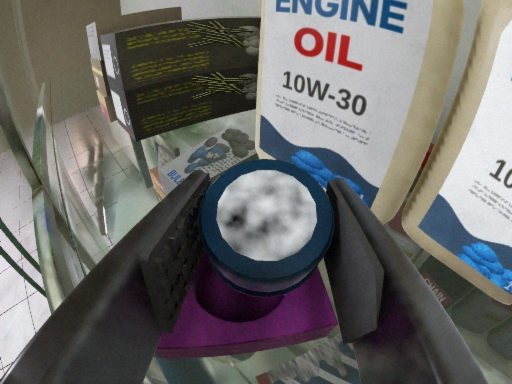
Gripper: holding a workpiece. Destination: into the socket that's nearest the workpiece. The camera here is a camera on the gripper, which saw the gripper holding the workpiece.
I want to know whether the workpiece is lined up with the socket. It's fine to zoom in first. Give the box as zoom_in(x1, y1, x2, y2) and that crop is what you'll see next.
zoom_in(170, 114, 440, 384)
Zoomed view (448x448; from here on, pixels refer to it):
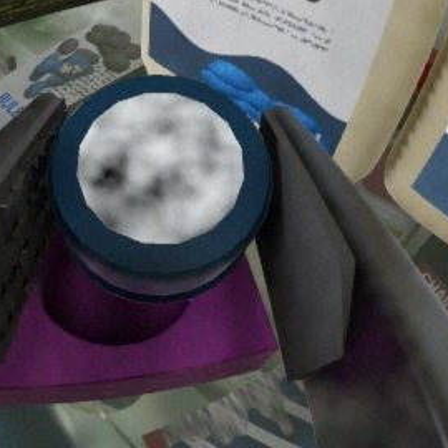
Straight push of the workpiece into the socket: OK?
No. Tilt the workpiece's tail end 18.4 degrees away from the camera, pivoting on its leading end. Shift the workpiece 10.0 mm left and 1.1 mm towards the camera. Then slide it straight in.
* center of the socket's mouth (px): (114, 267)
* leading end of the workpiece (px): (157, 210)
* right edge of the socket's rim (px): (197, 268)
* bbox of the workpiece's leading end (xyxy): [62, 128, 250, 305]
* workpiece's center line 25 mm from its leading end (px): (160, 162)
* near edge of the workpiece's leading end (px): (158, 305)
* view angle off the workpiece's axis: 18.6 degrees
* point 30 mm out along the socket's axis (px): (110, 198)
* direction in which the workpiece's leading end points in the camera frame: [0.01, 0.50, 0.87]
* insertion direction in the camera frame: [-0.03, 0.75, 0.67]
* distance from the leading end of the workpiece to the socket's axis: 10.1 mm
